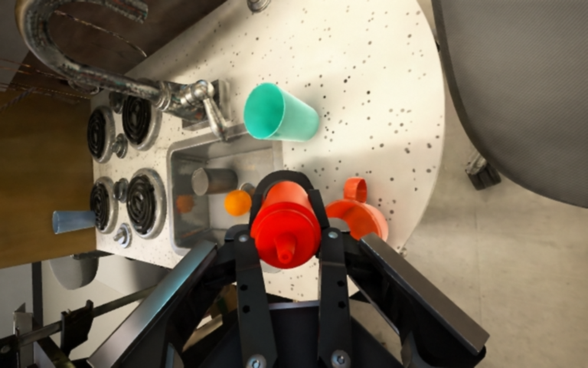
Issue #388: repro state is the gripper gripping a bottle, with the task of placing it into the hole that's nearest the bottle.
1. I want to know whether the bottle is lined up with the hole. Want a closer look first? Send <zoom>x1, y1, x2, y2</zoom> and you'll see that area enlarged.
<zoom>200, 140, 340, 280</zoom>
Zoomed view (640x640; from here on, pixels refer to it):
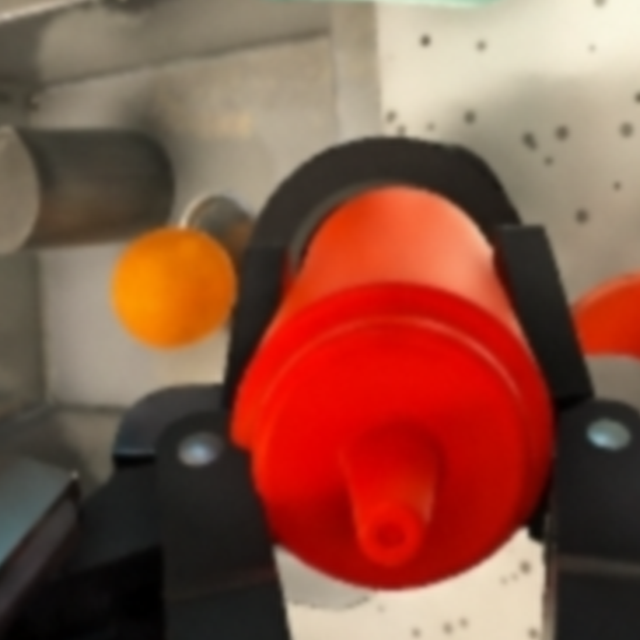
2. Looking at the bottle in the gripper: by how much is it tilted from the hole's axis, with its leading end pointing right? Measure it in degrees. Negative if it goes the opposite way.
-0.3
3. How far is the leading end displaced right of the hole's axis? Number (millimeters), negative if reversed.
+0.9
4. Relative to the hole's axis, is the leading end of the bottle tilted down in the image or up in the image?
up
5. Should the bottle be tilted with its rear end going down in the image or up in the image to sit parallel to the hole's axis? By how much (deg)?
up, 7.2°
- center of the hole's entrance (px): (389, 283)
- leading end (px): (399, 279)
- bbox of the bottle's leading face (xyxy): [304, 186, 492, 370]
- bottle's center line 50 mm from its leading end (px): (422, 360)
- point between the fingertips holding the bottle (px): (393, 298)
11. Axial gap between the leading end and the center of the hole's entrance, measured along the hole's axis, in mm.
Hard to tell from nearly end-on: roughly 12 to 36 mm. A side view would help.
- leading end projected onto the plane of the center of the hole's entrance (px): (394, 271)
